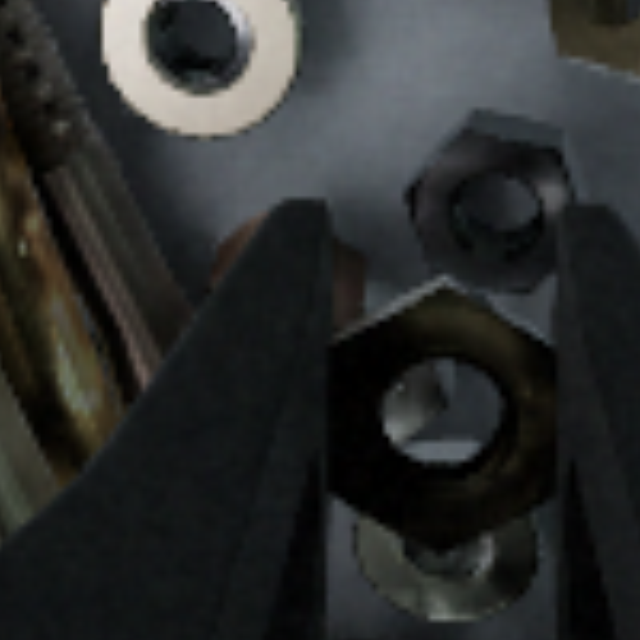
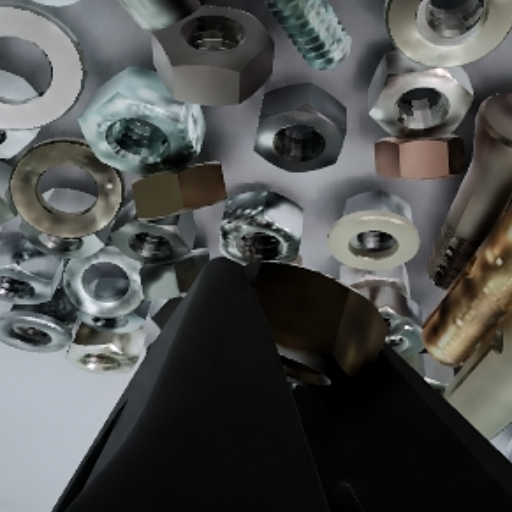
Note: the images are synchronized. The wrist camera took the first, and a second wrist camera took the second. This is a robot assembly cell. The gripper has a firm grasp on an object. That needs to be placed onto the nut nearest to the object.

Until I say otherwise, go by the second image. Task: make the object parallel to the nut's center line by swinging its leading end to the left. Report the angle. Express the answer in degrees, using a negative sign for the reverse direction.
16
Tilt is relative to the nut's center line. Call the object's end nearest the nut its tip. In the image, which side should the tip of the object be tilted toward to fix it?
Left
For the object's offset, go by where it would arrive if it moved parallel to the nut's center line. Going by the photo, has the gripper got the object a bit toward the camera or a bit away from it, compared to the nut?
A bit toward the camera, 2.8 mm.
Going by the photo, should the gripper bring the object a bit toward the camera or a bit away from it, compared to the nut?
A bit away from the camera, 2.8 mm.
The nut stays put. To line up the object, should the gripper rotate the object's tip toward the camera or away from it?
Rotate the tip 12° away from the camera.
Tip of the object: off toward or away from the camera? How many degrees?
Toward, 12°
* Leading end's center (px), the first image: (441,404)
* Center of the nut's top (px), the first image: (495,216)
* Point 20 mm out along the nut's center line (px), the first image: (463,325)
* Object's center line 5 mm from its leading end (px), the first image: (442,417)
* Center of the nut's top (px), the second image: (299,143)
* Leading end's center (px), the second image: (309,293)
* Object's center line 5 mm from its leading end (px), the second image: (293,342)
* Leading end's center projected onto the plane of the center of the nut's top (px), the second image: (317,130)
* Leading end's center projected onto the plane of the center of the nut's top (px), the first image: (484,260)
